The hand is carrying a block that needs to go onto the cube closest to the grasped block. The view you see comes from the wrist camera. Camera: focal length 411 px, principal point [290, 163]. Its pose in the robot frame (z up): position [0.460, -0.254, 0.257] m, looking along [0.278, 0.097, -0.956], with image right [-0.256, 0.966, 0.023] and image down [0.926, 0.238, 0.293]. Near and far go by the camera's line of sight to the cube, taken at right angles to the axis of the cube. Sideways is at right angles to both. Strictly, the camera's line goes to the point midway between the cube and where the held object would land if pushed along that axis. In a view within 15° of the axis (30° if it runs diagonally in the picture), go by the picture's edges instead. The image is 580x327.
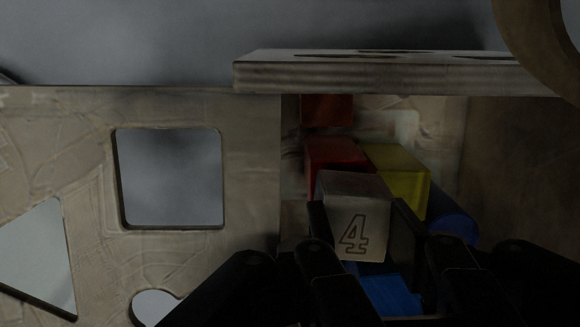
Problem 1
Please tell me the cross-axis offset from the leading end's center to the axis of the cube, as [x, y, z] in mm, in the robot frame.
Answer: [0.1, -0.2, 0.0]
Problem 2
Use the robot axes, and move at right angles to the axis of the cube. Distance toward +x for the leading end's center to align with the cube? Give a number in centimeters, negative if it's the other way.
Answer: 0.01
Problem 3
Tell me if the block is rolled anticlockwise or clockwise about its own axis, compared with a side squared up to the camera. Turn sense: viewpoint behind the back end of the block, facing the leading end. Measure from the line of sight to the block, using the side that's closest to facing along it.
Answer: clockwise
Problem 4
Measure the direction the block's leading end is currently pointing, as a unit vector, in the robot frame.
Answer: [-0.06, -0.04, -1.00]
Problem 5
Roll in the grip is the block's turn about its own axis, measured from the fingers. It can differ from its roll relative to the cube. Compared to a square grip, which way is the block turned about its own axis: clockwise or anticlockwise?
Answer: clockwise
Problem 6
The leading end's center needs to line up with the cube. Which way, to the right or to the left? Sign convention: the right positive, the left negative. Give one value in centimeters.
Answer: -0.03
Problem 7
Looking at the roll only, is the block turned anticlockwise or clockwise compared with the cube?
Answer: clockwise
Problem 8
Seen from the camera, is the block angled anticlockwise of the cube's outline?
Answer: No
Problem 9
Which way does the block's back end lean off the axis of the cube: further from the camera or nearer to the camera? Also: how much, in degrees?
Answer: further, 4 degrees
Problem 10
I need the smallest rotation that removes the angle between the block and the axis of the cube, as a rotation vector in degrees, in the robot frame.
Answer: [2, -3, 0]
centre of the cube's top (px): [338, 187]
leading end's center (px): [344, 200]
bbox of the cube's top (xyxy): [310, 159, 368, 214]
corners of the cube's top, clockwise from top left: [310, 161], [368, 159], [366, 213], [310, 214]
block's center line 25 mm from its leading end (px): [354, 226]
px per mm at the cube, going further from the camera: 1.8
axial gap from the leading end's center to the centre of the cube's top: 1.67 cm
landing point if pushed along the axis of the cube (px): [339, 187]
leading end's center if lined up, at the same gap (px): [343, 200]
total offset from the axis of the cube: 0.03 cm
